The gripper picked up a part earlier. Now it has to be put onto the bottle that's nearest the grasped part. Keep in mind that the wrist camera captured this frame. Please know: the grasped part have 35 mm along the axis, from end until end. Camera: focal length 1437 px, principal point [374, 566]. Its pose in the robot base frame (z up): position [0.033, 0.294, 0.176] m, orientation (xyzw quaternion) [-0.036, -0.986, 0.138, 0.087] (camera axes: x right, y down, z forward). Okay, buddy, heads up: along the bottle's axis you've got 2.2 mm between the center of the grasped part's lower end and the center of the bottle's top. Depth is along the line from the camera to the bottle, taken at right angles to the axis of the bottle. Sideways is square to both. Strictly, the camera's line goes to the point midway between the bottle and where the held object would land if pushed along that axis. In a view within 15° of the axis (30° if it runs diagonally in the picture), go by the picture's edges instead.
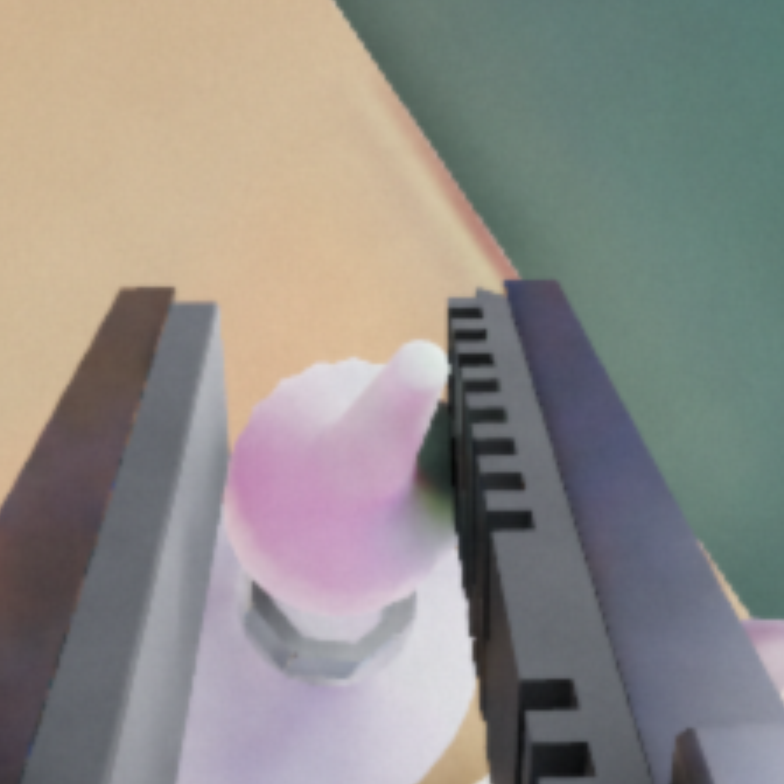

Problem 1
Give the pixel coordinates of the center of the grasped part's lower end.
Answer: [335, 505]
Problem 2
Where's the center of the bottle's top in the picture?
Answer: [333, 579]
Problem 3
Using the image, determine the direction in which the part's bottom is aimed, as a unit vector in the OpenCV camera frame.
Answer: [-0.14, 0.16, 0.98]
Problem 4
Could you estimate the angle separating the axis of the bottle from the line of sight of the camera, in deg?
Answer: 18°
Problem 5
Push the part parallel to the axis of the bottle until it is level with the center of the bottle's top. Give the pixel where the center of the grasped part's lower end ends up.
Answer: [331, 515]
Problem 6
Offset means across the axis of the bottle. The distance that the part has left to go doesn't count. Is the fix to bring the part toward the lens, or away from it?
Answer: Toward the lens, 4.5 mm.
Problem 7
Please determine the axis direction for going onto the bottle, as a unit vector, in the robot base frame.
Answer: [0.00, 0.00, -1.00]
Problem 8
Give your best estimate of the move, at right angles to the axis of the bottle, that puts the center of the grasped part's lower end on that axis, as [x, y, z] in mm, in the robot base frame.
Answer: [0.2, 4.9, 0.0]
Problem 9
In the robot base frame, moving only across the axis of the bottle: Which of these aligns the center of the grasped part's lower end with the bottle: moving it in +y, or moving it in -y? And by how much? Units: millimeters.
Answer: +y, 4.9 mm
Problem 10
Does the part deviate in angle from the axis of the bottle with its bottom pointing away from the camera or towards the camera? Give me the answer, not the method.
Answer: Away
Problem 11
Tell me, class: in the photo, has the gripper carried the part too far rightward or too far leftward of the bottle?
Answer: It has carried it too far leftward.
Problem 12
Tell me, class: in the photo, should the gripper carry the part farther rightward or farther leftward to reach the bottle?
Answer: It should carry it farther rightward.
